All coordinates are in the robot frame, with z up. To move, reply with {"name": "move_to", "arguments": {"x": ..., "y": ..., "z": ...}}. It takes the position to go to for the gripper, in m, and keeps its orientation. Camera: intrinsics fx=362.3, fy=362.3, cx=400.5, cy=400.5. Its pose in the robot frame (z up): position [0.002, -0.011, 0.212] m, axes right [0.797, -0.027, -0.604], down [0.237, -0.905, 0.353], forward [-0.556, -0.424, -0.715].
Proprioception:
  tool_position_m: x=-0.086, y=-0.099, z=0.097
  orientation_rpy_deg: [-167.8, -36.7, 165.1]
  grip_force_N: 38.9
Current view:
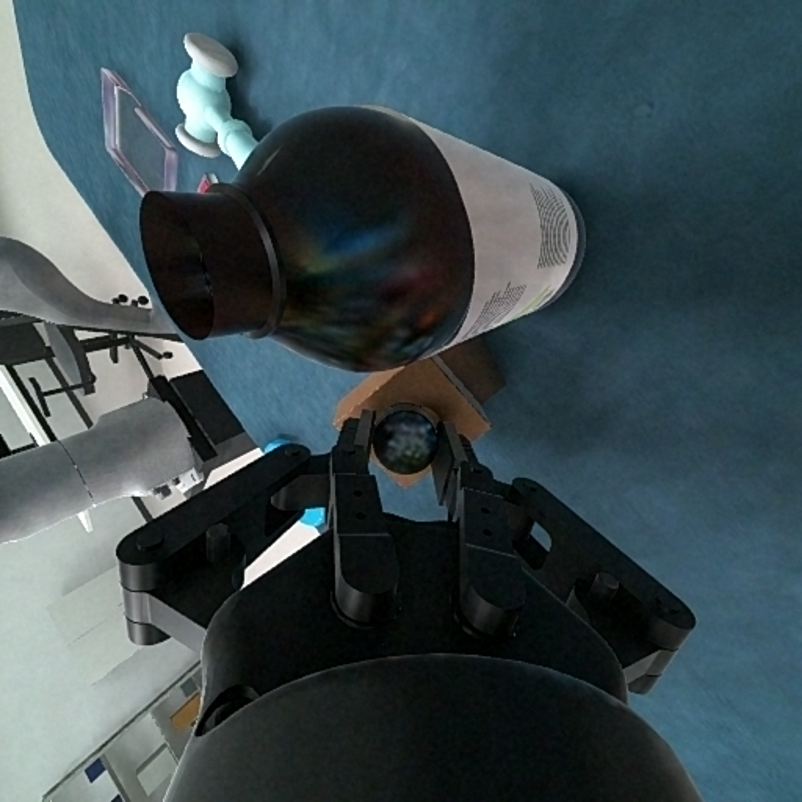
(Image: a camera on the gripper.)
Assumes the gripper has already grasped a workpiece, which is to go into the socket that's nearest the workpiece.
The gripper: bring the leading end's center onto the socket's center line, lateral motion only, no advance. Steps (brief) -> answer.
Now at x=-0.086, y=-0.099, z=0.097
Move by x=0.003, y=-0.005, z=-0.003
x: -0.086 + 0.003 = -0.083
y: -0.099 - 0.005 = -0.104
z: 0.097 - 0.003 = 0.094
=> {"name": "move_to", "arguments": {"x": -0.083, "y": -0.104, "z": 0.094}}
